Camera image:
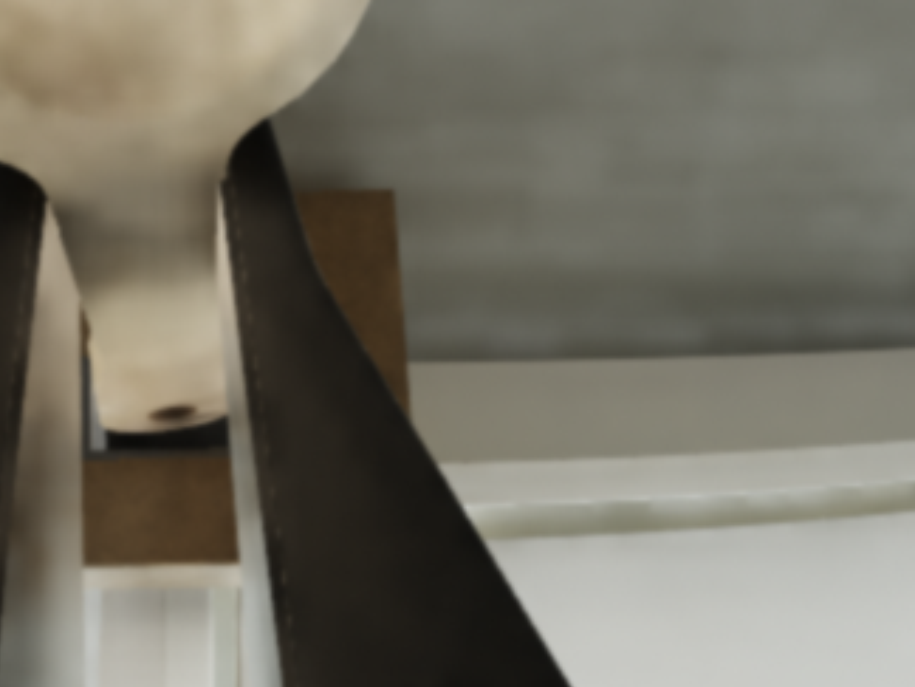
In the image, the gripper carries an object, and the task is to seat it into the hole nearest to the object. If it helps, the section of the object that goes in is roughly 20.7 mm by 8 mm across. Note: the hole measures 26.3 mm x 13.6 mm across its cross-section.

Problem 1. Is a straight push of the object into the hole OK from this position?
No. Roll the object 8 degrees clockwise, as seen from its back end. Then guide it straight in.
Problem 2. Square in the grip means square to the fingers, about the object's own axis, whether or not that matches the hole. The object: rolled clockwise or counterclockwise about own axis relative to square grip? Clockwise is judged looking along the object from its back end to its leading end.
counterclockwise
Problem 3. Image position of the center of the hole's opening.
(176, 405)
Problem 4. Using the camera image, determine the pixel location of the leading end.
(171, 403)
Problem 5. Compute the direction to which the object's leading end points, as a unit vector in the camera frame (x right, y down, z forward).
[0.02, 0.41, 0.91]
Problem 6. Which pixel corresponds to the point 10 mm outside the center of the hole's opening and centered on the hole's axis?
(174, 389)
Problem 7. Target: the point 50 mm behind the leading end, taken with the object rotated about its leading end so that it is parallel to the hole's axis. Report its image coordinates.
(158, 303)
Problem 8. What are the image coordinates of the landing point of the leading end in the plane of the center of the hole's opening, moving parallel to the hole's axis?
(172, 410)
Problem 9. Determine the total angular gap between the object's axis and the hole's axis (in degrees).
1 degree
